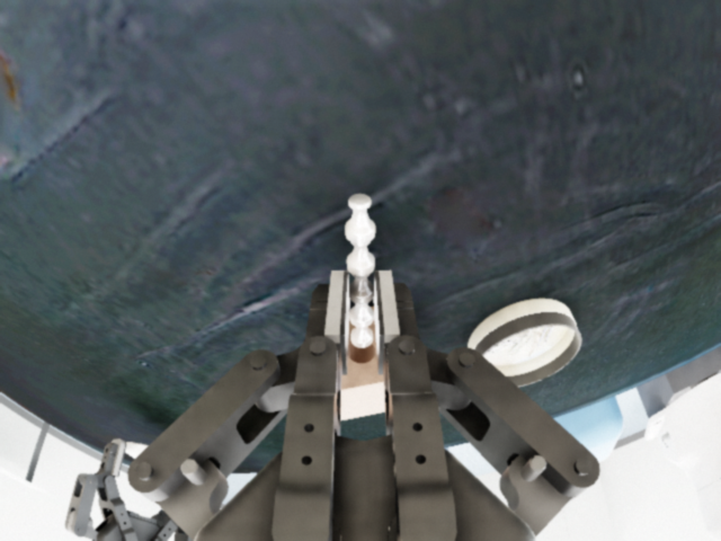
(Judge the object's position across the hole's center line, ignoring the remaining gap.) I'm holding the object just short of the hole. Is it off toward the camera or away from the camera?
It's off away from the camera.
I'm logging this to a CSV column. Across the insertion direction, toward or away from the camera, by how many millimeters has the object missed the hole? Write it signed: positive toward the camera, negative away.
-6.7
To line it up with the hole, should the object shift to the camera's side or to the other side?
the camera's side
